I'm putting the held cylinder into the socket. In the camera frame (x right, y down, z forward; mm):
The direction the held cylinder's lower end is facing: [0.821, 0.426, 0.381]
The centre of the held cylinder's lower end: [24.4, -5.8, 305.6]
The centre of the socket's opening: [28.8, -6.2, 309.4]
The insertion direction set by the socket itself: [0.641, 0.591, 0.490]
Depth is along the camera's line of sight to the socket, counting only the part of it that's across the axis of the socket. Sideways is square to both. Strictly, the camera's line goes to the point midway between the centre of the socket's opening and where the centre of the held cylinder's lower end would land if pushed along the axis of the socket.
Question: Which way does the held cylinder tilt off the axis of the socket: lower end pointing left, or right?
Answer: Right

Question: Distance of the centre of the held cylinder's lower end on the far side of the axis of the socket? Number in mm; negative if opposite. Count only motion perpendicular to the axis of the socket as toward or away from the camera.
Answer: -2.1

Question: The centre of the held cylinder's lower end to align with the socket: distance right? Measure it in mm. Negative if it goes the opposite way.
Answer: 3.1
